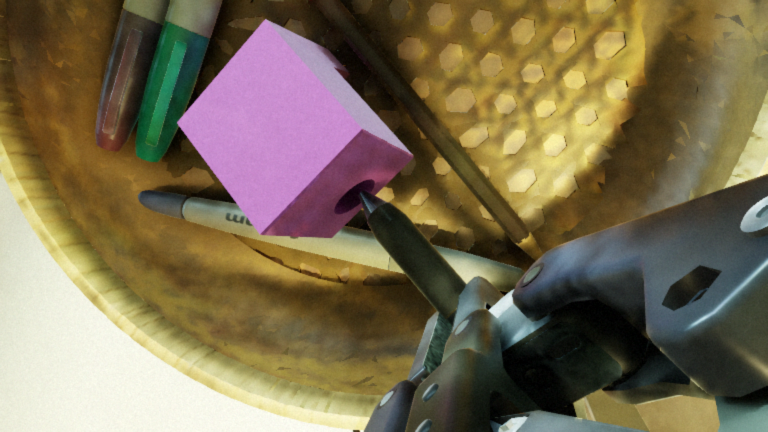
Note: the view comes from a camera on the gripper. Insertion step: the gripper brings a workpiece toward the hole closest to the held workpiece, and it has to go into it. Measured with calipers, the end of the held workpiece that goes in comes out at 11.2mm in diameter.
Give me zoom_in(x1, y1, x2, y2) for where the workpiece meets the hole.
zoom_in(310, 120, 500, 310)
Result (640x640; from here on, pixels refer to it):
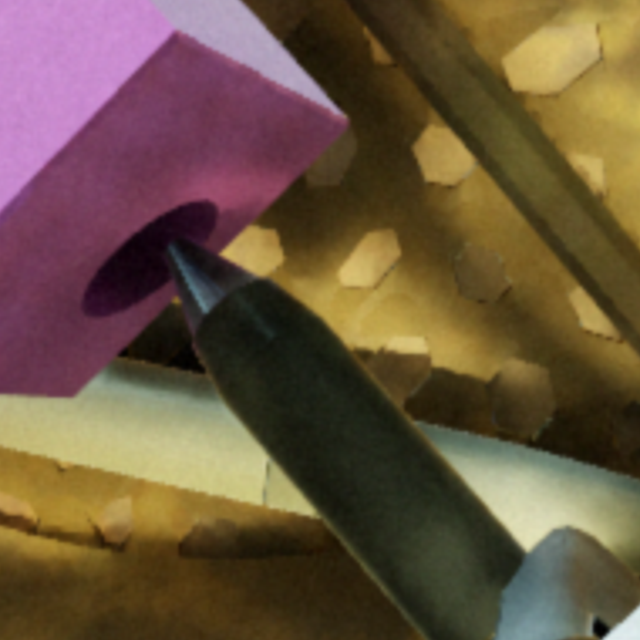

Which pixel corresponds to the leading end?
(173, 244)

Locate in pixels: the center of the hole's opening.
(150, 260)

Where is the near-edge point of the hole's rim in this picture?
(130, 236)

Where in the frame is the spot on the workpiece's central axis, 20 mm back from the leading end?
(317, 413)

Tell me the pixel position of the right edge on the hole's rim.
(216, 205)

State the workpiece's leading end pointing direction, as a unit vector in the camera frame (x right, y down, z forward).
[-0.62, -0.73, 0.29]

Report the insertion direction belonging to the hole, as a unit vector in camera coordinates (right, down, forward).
[-0.62, -0.73, 0.28]

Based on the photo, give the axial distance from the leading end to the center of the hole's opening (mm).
0.3 mm

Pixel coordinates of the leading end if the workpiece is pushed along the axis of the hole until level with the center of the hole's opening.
(171, 241)

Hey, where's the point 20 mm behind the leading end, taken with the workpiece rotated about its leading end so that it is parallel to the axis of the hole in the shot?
(316, 414)

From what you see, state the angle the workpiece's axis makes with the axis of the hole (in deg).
0°
